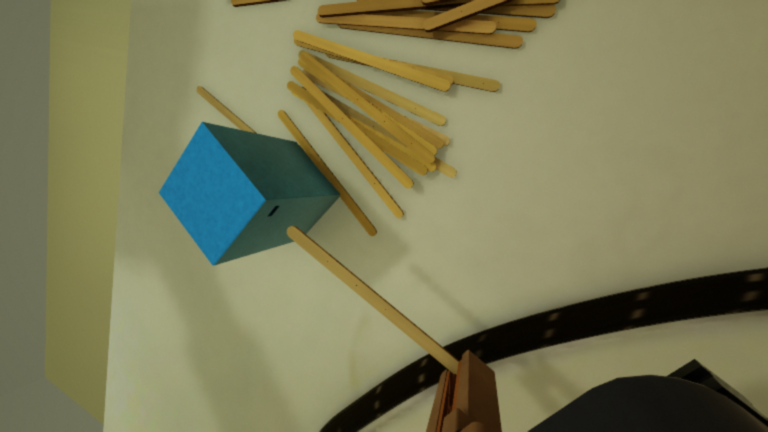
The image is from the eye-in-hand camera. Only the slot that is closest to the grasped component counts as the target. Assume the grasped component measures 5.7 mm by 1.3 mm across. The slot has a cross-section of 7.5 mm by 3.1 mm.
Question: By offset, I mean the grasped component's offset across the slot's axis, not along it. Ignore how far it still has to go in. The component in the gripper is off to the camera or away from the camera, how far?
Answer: To the camera, 4.2 mm.
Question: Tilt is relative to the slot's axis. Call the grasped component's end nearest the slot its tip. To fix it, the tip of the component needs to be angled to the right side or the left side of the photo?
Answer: It needs to be angled to the right side.
